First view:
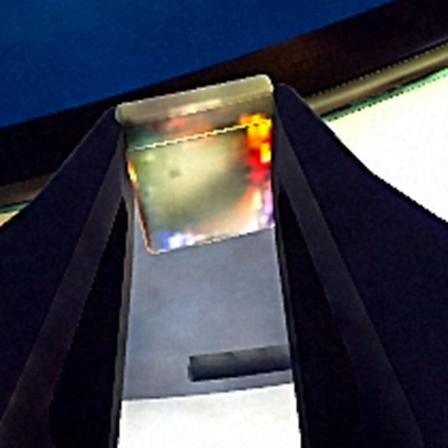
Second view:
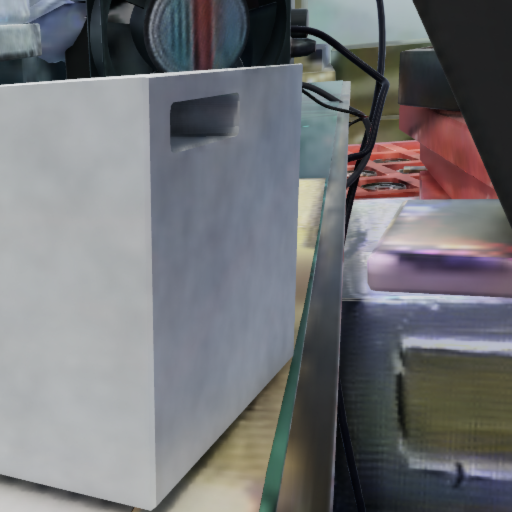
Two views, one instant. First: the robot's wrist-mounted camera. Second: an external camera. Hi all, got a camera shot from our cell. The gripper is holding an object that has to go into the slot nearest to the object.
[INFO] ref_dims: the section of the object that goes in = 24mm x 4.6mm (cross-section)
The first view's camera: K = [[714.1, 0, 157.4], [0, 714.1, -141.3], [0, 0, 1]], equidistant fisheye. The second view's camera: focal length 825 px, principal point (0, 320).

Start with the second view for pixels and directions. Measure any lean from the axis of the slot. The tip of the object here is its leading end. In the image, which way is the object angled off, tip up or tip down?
Tip down
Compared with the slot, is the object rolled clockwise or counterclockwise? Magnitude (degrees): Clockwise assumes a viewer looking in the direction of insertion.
8° counterclockwise
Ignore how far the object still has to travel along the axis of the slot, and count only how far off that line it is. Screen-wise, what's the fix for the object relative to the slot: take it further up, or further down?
Take it further up on the screen.
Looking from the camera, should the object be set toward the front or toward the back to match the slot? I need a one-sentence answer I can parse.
It should be set toward the front.
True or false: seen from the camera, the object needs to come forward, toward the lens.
True
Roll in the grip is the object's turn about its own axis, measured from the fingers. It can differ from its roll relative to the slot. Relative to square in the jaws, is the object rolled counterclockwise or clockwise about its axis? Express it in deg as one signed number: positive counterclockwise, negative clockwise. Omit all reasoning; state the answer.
11
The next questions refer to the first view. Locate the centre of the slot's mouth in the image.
(256, 361)
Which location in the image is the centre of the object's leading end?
(213, 233)
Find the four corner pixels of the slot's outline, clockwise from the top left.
(186, 356), (322, 337), (328, 363), (188, 382)
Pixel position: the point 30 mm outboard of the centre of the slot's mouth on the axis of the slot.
(248, 269)
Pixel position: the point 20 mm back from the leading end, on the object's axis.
(202, 158)
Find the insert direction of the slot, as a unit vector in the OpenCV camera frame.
[0.14, 0.93, 0.33]
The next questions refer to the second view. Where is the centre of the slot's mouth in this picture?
(208, 120)
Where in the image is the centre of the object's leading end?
(384, 242)
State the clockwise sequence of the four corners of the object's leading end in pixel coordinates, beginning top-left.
(401, 197), (401, 229), (365, 293), (364, 256)
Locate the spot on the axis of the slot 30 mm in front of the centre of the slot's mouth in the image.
(470, 111)
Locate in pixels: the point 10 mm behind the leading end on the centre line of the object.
(475, 243)
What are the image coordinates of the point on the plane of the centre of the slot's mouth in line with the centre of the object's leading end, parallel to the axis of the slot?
(220, 234)
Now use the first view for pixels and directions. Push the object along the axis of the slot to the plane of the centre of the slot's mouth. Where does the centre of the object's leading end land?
(222, 298)
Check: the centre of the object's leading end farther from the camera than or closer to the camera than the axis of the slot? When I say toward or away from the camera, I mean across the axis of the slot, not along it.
farther
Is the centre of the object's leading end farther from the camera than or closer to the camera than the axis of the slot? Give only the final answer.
farther
